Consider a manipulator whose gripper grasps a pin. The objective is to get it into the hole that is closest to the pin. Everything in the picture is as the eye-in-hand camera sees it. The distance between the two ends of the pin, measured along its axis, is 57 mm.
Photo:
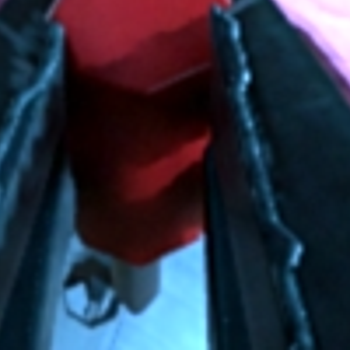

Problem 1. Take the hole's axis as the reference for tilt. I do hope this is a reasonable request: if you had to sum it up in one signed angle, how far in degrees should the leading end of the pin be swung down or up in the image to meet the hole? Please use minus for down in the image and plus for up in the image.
+21.4°
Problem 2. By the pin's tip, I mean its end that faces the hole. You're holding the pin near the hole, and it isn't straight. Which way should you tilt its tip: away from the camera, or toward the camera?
toward
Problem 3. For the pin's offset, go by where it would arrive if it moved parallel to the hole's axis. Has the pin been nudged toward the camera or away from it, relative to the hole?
Toward it
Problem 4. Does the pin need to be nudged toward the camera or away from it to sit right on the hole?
Away from it
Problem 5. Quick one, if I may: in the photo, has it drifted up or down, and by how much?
Down, 3.8 mm
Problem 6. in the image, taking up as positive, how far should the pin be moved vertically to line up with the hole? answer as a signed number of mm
+3.8 mm
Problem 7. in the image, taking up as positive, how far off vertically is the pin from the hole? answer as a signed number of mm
-3.8 mm
